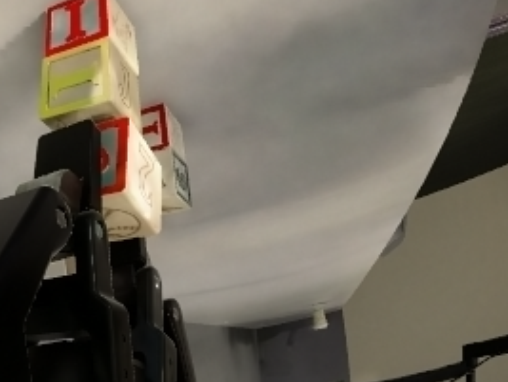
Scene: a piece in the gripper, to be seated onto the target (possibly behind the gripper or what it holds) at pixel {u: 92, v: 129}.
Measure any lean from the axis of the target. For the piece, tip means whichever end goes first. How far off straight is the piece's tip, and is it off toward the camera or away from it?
11°, away from the camera

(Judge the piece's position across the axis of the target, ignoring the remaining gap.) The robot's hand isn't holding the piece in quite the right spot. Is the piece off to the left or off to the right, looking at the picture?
It's off to the right.

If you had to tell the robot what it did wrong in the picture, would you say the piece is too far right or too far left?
I'd say it's too far right.

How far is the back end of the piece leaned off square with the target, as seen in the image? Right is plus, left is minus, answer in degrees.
-6°

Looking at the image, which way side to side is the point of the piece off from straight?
Right
